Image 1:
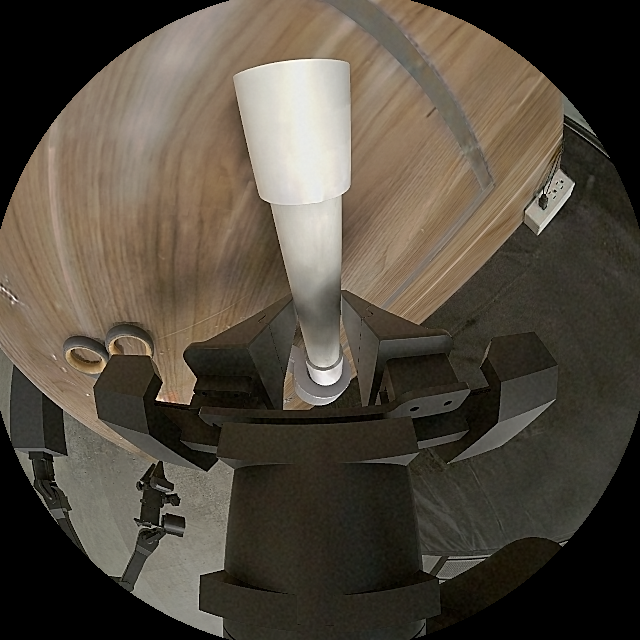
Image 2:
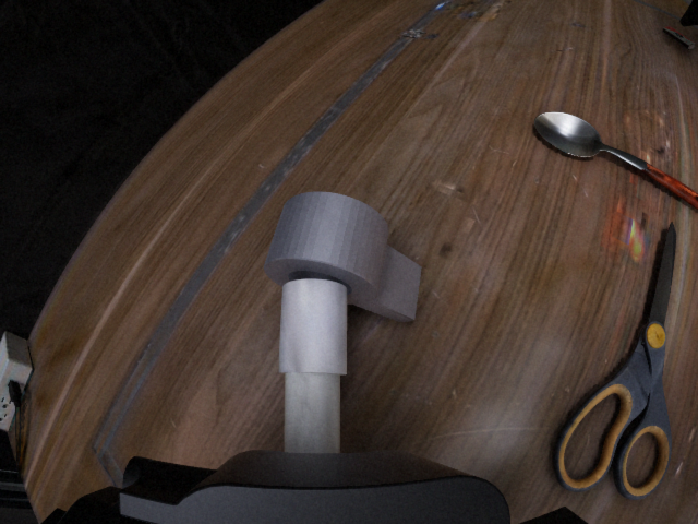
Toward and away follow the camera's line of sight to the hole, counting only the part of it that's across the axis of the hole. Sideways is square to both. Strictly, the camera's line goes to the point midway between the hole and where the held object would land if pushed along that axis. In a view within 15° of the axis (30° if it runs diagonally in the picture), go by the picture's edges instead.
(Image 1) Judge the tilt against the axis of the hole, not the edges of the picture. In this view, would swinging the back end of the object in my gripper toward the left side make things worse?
Yes
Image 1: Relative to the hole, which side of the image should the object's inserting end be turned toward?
Left
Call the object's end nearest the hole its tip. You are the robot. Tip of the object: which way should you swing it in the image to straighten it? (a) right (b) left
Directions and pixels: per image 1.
b
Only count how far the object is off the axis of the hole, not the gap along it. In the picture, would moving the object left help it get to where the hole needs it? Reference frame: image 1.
Yes
